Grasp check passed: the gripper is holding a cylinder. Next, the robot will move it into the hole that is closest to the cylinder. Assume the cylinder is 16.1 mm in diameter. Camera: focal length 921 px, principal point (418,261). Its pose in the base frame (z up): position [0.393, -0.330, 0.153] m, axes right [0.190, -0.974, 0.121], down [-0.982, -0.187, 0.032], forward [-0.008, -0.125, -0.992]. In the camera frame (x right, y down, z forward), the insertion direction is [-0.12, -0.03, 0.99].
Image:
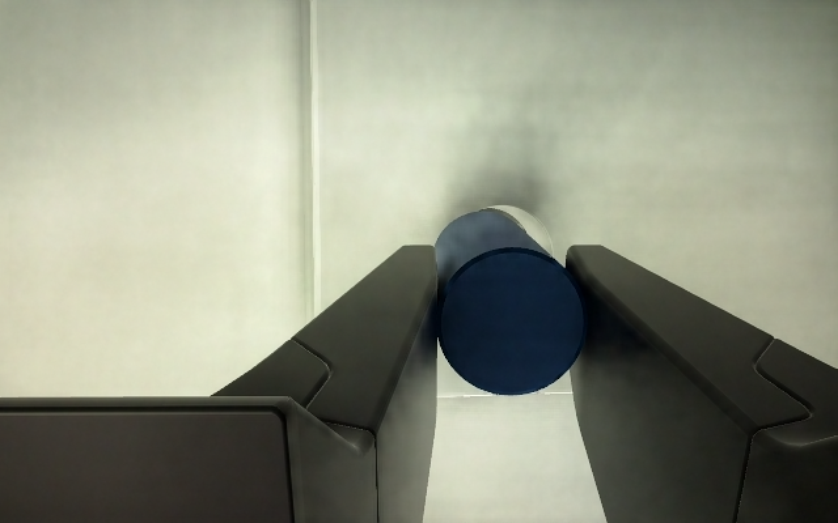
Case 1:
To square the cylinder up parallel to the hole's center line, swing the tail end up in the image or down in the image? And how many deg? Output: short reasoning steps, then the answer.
Leading end at (482,261)
30 mm back along its center line: (497,293)
If it were straight, that would be at (527,269)
The difference has a component of 24.1 px down in the image
At about 7.9 px/mm, that's 24.1 / 7.9 = 3.1 mm
Its tail end leans asin(3.1 / 30) = 6° that way, so its leading end points up in the image
Answer: Up, 6°
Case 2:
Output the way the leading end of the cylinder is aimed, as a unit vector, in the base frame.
[0.12, -0.10, -0.99]
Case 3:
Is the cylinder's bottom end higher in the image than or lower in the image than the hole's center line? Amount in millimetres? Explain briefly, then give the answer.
Leading end at (482,261), hole at (502,256)
Gap along the axis ≈ 6.2 mm
Pushed straight in, it lands at (475,260)
Its miss has a component of 4.1 px down in the image
Scale that way ≈ 6.03 px/mm
Offset = 4.1 / 6.03 = 0.7 mm
Answer: Lower, 0.7 mm
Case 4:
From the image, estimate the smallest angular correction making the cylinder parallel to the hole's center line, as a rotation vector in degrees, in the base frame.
[6, 7, 0]
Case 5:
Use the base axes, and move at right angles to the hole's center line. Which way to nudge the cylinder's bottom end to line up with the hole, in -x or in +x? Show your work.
Move right ≈ 4.6 mm, along [0.19, -0.98, 0.00]
Move down in the image ≈ -0.7 mm, along [-0.98, -0.19, 0.00]
x: 4.6 × 0.19 + -0.7 × -0.98 = 1.6 mm
Answer: +x
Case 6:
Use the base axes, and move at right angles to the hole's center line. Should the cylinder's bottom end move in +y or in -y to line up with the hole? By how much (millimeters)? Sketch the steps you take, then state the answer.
Move right ≈ 4.6 mm, along [0.19, -0.98, 0.00]
Move down in the image ≈ -0.7 mm, along [-0.98, -0.19, 0.00]
y: 4.6 × -0.98 + -0.7 × -0.19 = -4.4 mm
Answer: -y, 4.4 mm
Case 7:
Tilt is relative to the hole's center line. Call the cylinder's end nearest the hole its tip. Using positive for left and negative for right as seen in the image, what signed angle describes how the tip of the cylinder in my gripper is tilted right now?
-7°
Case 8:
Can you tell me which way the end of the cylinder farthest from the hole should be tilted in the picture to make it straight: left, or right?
Right
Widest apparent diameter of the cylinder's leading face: 102 px
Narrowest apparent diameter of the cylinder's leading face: 100 px
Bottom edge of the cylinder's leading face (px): (481,311)
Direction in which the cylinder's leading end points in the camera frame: [0.00, -0.13, 0.99]
